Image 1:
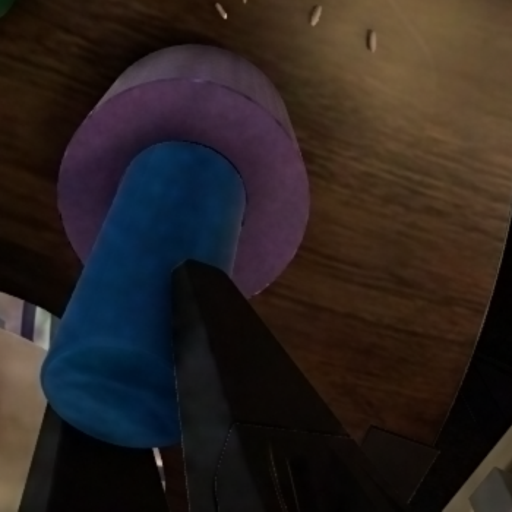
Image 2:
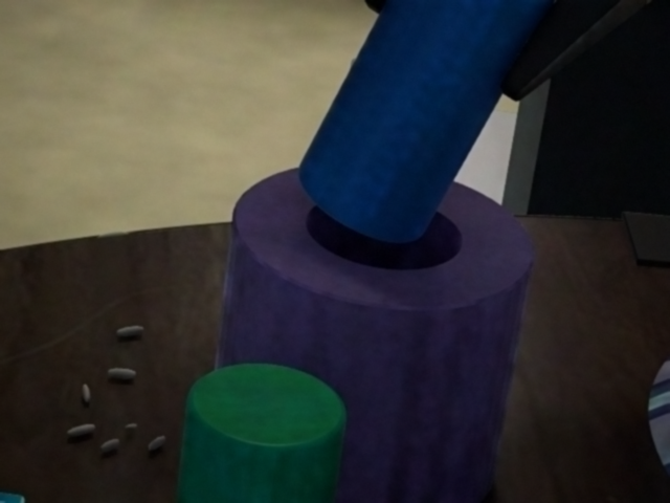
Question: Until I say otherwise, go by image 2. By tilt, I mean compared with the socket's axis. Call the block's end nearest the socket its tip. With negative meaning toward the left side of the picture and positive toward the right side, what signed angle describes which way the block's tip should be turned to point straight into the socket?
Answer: +18°
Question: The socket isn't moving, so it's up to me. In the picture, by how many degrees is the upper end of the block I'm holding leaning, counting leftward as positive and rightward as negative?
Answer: -18°
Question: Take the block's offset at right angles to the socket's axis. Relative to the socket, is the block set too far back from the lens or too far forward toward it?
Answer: Too far forward toward the lens, 2 mm.
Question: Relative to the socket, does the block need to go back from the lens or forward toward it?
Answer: Back from the lens, 2 mm.
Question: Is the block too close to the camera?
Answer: Yes.
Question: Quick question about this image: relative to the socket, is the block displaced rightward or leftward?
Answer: It's displaced leftward.
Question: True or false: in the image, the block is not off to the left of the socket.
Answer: False
